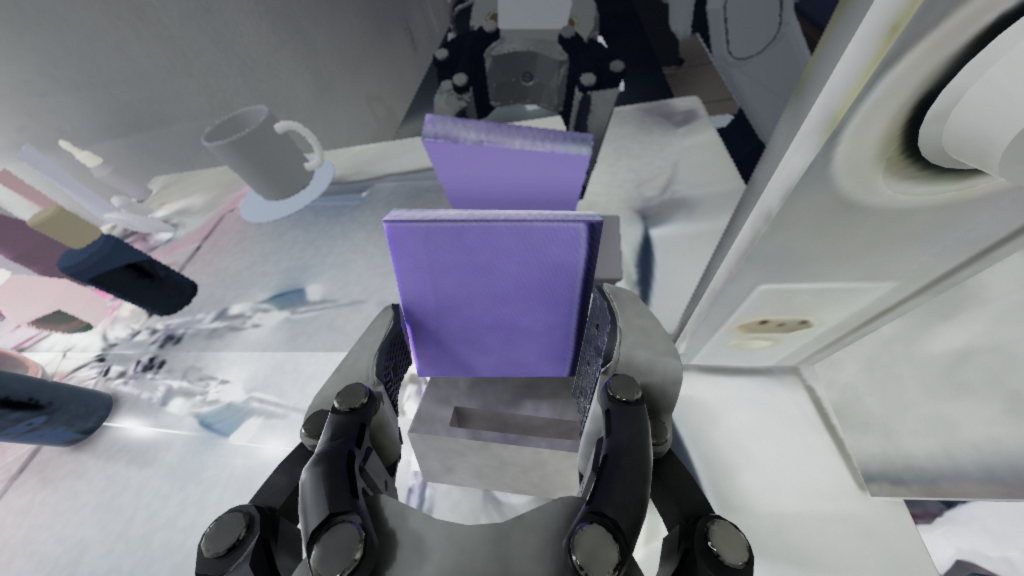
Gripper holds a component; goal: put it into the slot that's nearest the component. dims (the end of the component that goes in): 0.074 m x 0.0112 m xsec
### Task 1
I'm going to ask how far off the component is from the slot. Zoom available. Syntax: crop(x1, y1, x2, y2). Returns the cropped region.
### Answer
crop(370, 170, 680, 480)
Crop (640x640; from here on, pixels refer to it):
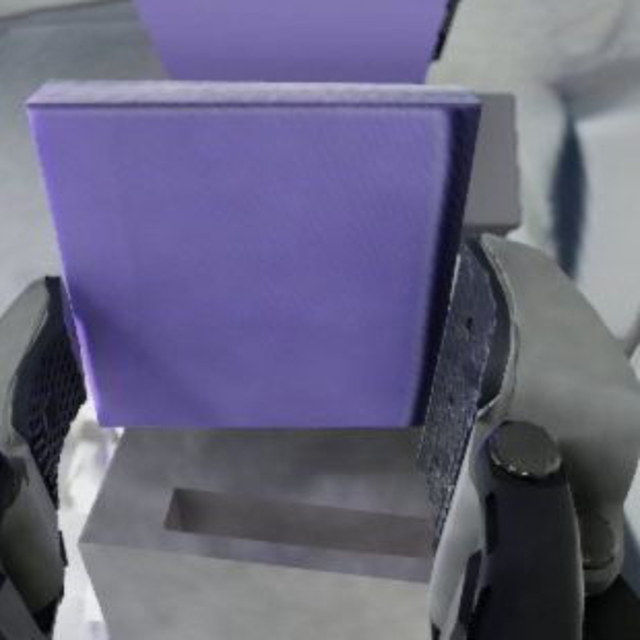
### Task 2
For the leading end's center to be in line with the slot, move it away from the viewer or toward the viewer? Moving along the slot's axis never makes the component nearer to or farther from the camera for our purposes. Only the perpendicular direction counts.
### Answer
toward
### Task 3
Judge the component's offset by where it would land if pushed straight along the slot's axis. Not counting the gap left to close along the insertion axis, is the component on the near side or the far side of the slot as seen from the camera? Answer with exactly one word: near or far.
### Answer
far
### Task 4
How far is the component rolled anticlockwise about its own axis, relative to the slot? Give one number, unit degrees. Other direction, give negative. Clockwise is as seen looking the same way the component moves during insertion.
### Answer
7
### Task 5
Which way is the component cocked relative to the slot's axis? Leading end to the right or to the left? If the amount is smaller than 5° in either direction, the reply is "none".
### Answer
none
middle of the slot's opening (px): [312, 524]
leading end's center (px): [264, 412]
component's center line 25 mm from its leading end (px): [262, 333]
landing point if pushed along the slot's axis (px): [268, 498]
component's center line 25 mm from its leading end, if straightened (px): [261, 333]
